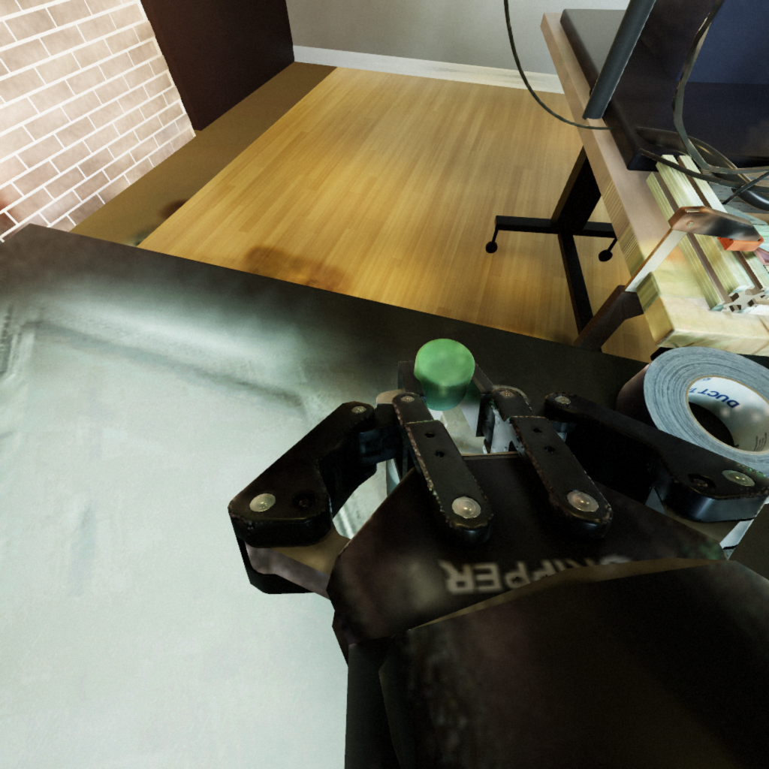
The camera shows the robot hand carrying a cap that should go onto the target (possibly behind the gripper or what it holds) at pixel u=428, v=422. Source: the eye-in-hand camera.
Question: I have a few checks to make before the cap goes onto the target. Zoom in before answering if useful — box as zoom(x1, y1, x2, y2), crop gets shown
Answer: zoom(360, 350, 500, 490)
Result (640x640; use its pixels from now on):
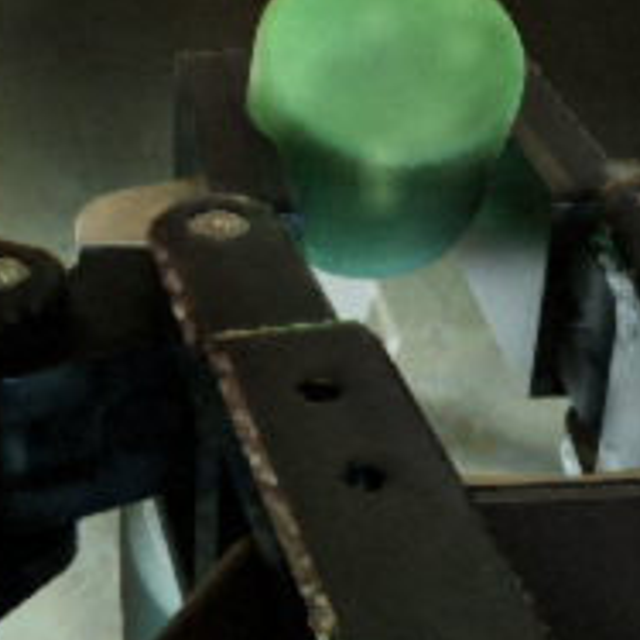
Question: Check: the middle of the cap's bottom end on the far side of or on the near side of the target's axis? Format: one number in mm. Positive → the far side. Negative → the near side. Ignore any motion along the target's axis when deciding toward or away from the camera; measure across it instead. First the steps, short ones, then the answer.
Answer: Leading end at (358, 175), target at (313, 331)
Gap along the axis ≈ 30.1 mm
Pushed straight on, it lands at (325, 300)
Its miss has a component of 32.6 px to the far side
Scale that way ≈ 7.46 px/mm
Offset = 32.6 / 7.46 = 4.4 mm
Answer: 4.4
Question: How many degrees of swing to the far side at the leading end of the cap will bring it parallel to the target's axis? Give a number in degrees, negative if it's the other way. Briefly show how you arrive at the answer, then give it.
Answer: If it were straight, the cap would be seen about 31° from end-on
It's seen about 32° from end-on
Its top leans 32 - 31 = 1° to the far side, so its leading end points to the near side
Answer: 1
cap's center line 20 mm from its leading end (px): (387, 65)
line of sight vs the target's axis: 26 degrees
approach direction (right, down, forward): [0.01, 0.52, 0.86]
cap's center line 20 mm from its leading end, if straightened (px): (386, 67)
